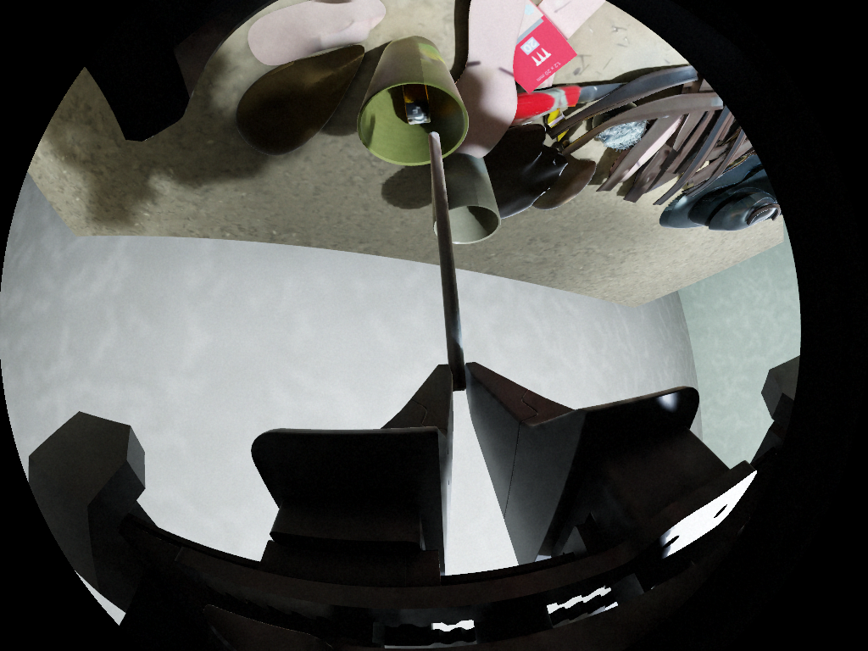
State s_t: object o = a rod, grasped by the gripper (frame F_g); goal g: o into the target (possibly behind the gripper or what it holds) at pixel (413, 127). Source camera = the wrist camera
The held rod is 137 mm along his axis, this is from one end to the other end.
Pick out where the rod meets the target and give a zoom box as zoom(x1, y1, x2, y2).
zoom(310, 0, 570, 260)
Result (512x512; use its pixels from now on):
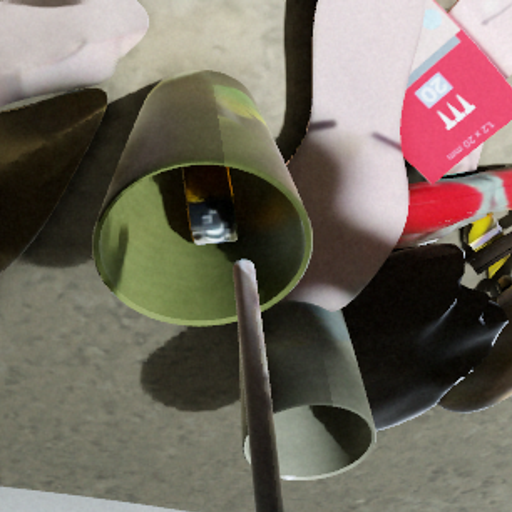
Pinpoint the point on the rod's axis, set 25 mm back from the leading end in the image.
(249, 321)
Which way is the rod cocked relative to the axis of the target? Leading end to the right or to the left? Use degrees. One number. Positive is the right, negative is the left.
0
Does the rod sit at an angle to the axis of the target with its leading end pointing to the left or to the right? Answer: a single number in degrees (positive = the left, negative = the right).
0
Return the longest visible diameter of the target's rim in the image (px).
209
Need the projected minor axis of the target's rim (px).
158
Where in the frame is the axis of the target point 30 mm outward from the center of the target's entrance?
(204, 305)
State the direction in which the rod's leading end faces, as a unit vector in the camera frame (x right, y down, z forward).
[-0.07, -0.96, 0.27]
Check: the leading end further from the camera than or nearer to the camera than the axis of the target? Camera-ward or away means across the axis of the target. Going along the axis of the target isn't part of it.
Nearer
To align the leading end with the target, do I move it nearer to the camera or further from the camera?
Further
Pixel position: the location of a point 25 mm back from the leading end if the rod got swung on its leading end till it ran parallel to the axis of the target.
(249, 320)
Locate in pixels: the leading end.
(243, 265)
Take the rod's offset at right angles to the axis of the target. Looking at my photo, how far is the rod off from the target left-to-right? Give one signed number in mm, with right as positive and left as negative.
+12.1 mm
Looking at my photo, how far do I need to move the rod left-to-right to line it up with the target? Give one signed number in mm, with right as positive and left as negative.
-12.1 mm
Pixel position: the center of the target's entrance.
(202, 251)
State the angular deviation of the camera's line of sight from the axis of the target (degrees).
36
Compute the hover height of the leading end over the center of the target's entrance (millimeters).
28.6
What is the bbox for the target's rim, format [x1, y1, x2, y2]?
[97, 164, 306, 323]
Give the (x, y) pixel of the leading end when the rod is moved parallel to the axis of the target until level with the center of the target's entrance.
(237, 215)
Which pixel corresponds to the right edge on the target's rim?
(307, 246)
